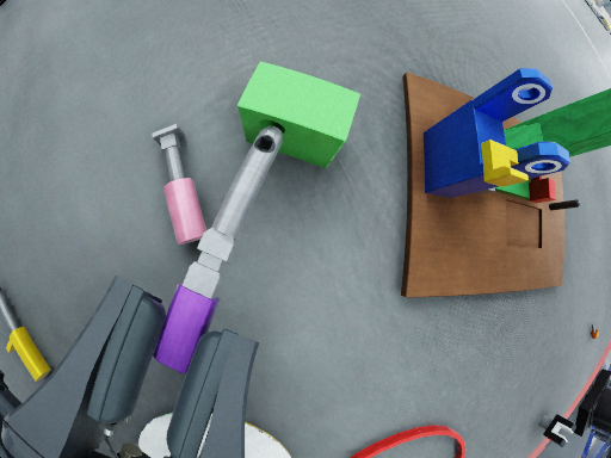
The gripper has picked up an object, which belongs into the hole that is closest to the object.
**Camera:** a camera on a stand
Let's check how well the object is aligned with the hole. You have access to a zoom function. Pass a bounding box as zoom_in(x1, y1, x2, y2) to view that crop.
zoom_in(200, 100, 320, 220)
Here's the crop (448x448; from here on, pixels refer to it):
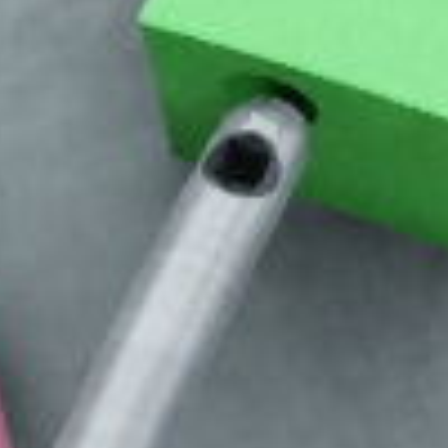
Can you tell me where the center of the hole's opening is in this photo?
[270, 100]
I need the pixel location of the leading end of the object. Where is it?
[278, 115]
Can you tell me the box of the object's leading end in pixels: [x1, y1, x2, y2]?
[243, 90, 313, 138]
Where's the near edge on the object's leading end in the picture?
[286, 97]
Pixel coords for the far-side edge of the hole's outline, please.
[262, 118]
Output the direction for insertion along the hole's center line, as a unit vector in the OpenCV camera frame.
[0.31, -0.95, 0.09]
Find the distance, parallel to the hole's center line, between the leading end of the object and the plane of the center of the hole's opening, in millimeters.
2 mm
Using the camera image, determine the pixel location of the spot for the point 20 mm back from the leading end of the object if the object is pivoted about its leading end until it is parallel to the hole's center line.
[211, 284]
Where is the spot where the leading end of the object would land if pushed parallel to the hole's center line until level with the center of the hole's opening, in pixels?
[283, 101]
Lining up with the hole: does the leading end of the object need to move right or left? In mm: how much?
1 mm left
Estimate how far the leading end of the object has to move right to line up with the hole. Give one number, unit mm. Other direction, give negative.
-1
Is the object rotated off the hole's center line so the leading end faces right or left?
right
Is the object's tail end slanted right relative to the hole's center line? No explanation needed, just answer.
no
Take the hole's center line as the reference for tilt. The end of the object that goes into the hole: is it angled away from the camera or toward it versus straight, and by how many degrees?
Away from the camera, 8°
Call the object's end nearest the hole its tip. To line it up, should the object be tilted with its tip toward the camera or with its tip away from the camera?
Tilt it 8° with its tip toward the camera.
